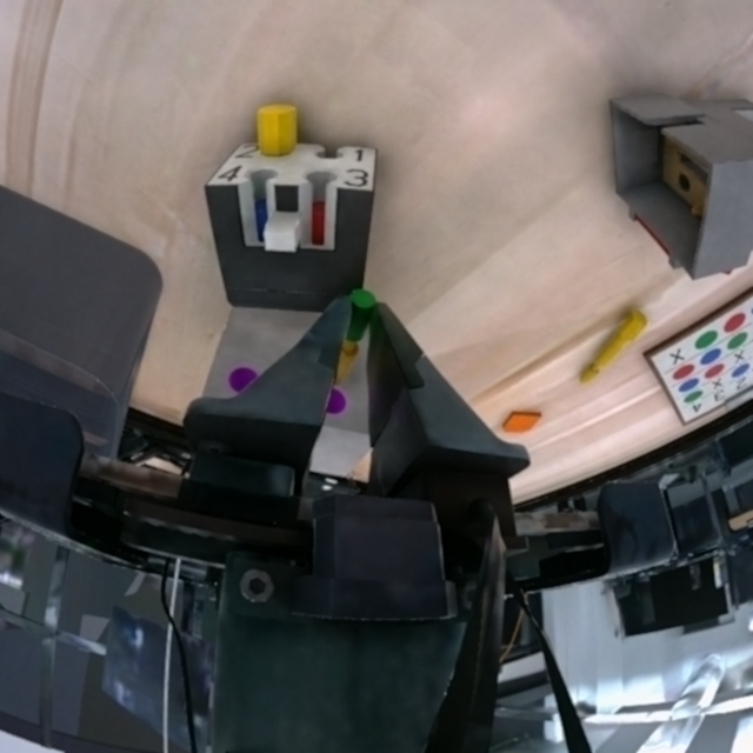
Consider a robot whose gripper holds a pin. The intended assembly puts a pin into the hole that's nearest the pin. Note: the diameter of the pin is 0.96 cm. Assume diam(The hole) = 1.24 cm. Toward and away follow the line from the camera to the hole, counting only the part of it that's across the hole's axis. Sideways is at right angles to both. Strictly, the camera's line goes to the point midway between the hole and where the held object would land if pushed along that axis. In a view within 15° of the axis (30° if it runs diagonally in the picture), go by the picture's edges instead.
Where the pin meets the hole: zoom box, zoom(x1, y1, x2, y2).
zoom(260, 310, 380, 430)
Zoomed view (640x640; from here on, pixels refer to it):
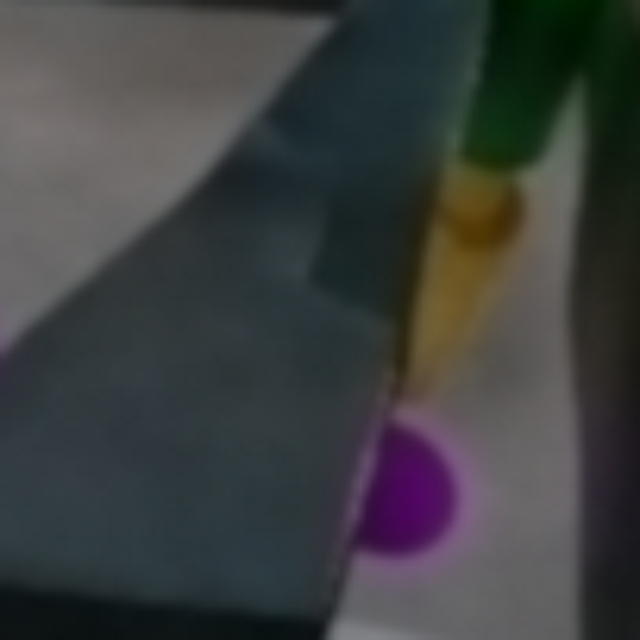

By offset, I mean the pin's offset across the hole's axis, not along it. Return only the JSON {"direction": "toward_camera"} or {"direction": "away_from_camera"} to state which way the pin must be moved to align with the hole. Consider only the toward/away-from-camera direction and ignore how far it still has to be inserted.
{"direction": "toward_camera"}

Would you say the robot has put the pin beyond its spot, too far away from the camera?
Yes

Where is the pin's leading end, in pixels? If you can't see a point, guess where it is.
(408, 396)

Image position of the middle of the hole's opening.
(381, 486)

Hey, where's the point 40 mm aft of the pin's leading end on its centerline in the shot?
(503, 93)

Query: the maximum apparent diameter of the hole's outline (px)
145 px

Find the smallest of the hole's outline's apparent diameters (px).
120 px

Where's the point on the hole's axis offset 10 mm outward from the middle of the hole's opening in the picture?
(414, 428)

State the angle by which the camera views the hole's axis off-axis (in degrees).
33°

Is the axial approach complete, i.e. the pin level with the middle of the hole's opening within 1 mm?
yes

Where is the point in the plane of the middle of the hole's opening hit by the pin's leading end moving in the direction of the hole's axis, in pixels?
(405, 400)

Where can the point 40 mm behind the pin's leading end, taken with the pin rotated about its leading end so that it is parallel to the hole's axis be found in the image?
(563, 113)

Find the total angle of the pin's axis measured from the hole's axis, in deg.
7°
